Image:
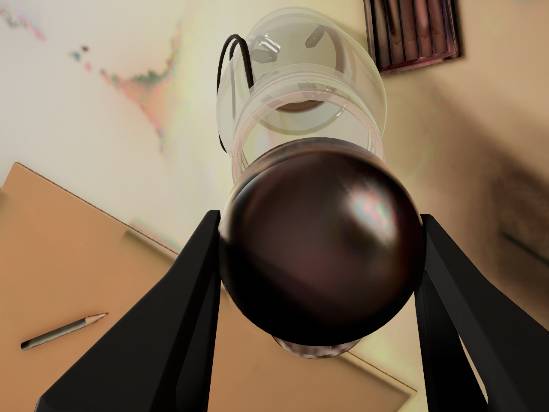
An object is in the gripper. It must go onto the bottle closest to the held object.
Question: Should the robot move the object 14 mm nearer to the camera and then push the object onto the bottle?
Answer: Not yet. Tilt the object's tail end 4° further from the camera, pivoting on its leading end. Then make that move, and push it straight on.
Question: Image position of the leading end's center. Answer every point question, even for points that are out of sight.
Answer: (316,229)
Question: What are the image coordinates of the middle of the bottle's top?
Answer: (308,168)
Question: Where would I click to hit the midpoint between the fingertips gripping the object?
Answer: (317,225)
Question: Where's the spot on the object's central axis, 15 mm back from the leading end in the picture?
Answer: (319,248)
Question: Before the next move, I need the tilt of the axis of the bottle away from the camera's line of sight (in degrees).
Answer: 17
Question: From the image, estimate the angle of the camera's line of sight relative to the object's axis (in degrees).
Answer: 19
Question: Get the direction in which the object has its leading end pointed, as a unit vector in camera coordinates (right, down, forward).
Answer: [0.02, -0.28, 0.96]
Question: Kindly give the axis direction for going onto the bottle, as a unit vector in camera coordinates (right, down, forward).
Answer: [0.01, -0.35, 0.94]
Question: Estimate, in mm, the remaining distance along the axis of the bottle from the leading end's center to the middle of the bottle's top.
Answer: 13 mm
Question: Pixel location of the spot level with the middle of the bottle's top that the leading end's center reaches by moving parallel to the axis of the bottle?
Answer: (314,212)
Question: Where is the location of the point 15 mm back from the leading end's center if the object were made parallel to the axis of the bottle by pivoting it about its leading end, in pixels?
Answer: (319,252)
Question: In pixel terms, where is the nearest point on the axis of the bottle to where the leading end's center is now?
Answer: (310,183)
